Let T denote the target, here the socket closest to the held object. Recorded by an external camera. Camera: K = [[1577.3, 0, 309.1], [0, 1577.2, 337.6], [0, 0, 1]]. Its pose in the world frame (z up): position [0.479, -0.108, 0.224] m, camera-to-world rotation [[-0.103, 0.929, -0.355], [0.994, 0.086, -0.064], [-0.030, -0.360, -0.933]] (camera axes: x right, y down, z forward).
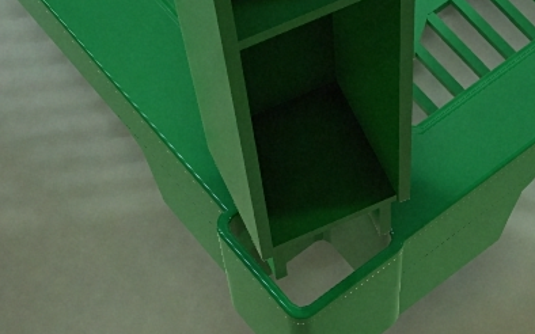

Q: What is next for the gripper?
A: Twist the held object 14 degrees counterclockwise, as seen from its tail end. Then slide it straight in.

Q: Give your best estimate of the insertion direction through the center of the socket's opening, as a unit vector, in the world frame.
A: [0.00, 0.00, -1.00]

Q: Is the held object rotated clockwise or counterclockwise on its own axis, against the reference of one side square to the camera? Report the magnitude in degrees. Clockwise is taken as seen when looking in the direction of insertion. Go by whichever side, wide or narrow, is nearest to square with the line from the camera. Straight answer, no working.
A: counterclockwise, 18 degrees

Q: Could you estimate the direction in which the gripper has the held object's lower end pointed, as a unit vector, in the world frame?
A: [0.00, 0.02, -1.00]

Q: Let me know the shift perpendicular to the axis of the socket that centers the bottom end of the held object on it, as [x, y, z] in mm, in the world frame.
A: [0.3, 0.0, 0.0]

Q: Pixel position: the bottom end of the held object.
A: (308, 205)

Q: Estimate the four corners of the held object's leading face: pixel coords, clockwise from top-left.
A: (227, 179), (338, 132), (390, 232), (276, 281)

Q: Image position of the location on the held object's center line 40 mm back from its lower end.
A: (289, 35)

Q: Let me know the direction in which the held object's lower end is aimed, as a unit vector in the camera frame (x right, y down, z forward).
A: [0.05, 0.36, 0.93]

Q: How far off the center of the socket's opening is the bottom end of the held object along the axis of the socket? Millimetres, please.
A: 7 mm

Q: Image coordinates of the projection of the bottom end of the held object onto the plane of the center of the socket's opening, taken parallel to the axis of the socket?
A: (309, 228)
